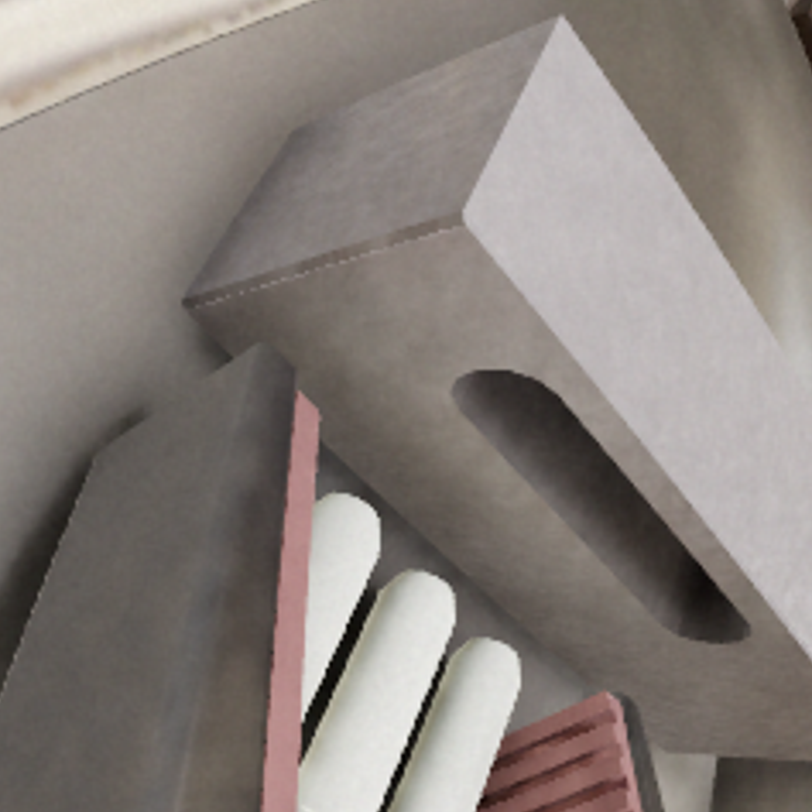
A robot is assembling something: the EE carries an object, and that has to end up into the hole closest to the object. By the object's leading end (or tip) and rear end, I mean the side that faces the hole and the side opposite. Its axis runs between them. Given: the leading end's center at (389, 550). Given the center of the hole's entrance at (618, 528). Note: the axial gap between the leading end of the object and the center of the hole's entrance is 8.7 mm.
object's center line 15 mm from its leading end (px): (333, 674)
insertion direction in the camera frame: [0.36, -0.76, 0.54]
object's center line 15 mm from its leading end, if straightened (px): (331, 679)
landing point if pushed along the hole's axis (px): (420, 481)
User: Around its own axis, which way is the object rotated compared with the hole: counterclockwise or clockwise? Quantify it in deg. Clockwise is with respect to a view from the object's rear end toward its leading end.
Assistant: 0 degrees
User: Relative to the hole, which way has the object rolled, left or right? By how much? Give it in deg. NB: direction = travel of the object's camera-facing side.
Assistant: 0 degrees
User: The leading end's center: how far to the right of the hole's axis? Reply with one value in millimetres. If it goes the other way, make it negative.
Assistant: -20.8
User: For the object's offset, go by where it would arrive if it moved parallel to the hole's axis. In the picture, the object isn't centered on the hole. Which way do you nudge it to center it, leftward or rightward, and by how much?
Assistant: Rightward, 20.8 mm
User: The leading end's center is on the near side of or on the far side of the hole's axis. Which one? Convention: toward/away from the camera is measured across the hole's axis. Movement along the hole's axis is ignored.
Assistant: far side
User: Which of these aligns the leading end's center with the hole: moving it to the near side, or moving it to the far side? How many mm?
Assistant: 6.0 mm to the near side
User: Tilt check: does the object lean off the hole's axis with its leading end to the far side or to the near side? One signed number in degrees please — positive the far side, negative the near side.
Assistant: 6
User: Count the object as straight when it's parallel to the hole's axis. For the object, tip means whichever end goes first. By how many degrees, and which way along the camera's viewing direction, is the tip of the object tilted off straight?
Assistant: 6° away from the camera
